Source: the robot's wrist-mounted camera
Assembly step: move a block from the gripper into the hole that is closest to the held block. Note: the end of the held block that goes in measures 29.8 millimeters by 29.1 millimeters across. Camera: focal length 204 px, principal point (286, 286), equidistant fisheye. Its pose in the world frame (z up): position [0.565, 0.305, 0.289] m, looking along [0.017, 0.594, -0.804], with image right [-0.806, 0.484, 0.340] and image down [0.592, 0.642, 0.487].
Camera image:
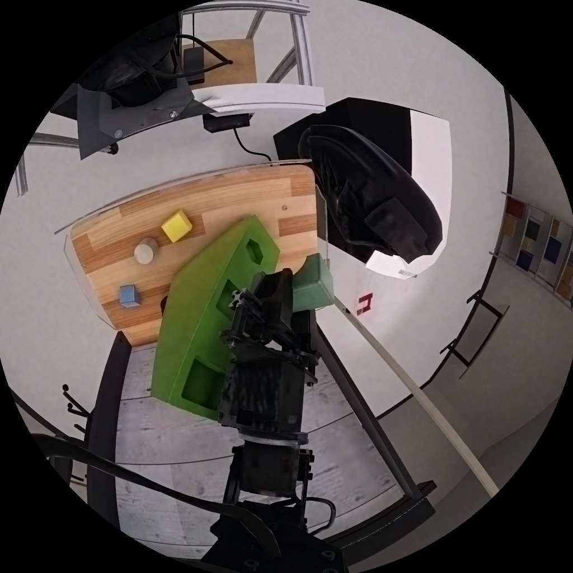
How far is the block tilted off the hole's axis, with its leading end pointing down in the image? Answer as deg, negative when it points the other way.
0
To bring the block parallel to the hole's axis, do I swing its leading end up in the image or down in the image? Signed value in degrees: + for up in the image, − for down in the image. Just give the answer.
0
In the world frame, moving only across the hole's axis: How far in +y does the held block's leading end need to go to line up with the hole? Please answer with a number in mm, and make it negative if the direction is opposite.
-3.3
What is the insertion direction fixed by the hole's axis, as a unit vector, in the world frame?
[0.85, 0.00, -0.53]
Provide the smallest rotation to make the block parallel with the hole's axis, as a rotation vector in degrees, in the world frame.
[0, 1, 0]
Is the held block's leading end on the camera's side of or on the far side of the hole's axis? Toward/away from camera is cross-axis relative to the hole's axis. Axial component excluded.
Far side
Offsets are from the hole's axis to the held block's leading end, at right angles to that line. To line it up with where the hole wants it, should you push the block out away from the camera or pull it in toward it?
Pull in
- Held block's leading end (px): (259, 296)
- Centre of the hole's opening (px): (234, 303)
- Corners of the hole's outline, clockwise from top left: (228, 278), (249, 300), (240, 329), (215, 306)
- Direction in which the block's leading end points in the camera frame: [-0.87, 0.25, 0.43]
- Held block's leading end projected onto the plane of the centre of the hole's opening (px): (237, 302)
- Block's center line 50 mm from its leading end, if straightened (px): (313, 282)
